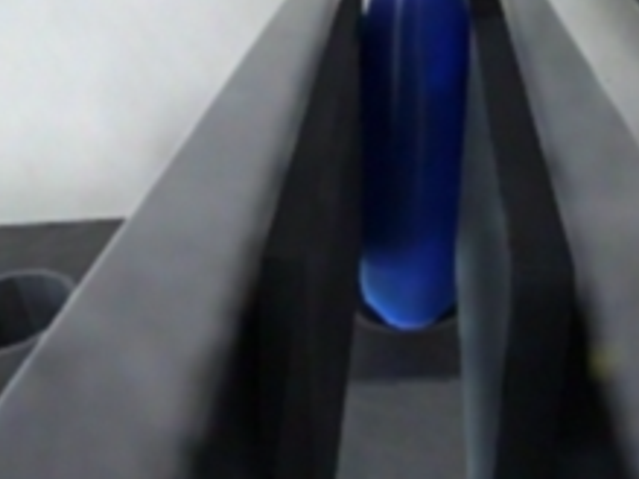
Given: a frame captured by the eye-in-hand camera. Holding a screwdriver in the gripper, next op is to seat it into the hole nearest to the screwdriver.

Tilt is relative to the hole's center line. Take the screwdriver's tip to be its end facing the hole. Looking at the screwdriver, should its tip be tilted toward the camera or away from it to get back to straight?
toward
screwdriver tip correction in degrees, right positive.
5
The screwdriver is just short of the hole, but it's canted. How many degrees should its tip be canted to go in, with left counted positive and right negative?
-5°
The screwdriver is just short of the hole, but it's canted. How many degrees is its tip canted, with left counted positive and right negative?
+5°
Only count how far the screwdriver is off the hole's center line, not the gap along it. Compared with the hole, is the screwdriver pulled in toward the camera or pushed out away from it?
Pulled in
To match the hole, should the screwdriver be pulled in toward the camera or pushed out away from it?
Pushed out
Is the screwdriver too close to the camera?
Yes.
